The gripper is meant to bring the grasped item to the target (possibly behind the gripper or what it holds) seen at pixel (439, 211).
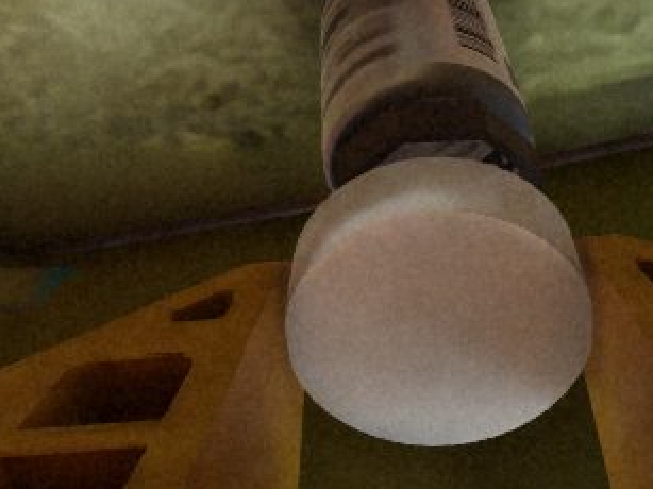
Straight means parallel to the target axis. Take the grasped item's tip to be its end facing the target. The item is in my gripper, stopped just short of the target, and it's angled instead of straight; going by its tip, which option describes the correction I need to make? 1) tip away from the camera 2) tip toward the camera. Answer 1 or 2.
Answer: 2
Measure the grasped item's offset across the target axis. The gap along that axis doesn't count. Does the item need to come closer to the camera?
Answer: No.
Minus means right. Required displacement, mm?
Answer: -1.9 mm
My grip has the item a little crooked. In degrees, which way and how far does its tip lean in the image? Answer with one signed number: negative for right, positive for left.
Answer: -3°
